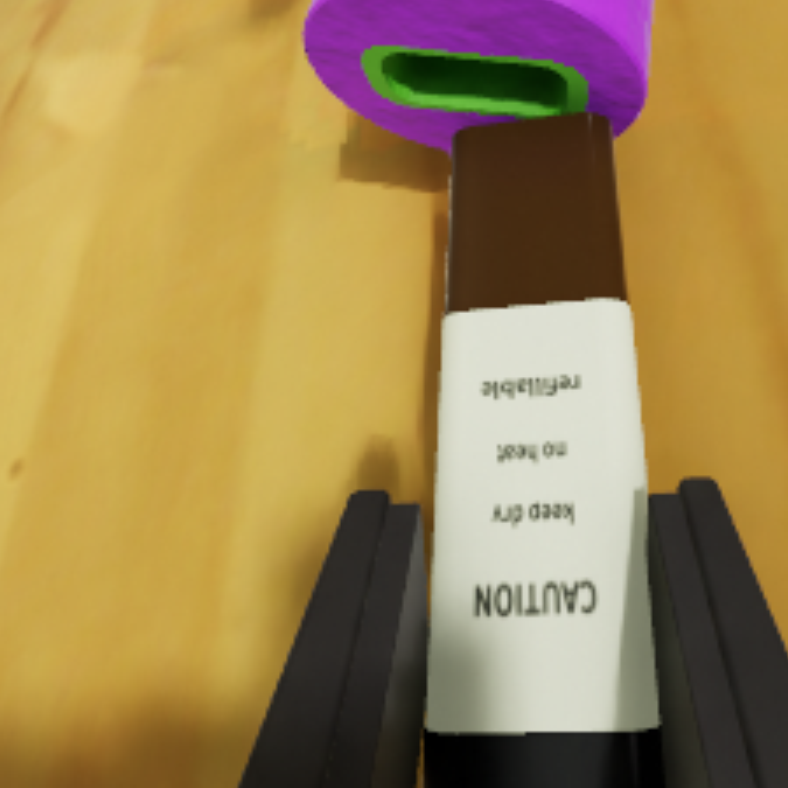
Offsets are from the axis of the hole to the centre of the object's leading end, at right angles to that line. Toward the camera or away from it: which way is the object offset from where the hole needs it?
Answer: Away
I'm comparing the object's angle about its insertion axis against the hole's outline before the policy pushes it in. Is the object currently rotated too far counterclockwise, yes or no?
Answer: Yes.
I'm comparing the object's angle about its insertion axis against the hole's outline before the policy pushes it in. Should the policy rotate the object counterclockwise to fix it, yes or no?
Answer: No.
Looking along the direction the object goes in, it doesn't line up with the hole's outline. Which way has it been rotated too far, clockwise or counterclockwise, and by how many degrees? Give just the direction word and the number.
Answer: counterclockwise 10
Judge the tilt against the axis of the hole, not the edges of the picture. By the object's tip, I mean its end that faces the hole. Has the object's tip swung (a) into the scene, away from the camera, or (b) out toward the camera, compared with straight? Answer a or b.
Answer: a
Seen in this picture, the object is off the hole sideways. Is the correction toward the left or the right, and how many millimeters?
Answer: Toward the left, 9.6 mm
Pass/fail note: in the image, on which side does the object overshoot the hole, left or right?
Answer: Right
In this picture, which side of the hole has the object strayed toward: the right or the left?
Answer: It has strayed toward the right.
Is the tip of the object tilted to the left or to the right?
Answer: The tip is tilted to the left.
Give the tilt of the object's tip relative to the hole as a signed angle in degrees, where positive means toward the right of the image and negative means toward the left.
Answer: -9°
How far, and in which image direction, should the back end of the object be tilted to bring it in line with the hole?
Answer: 9° to the left
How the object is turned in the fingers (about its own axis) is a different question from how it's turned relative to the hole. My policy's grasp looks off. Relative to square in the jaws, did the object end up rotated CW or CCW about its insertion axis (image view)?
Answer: CCW
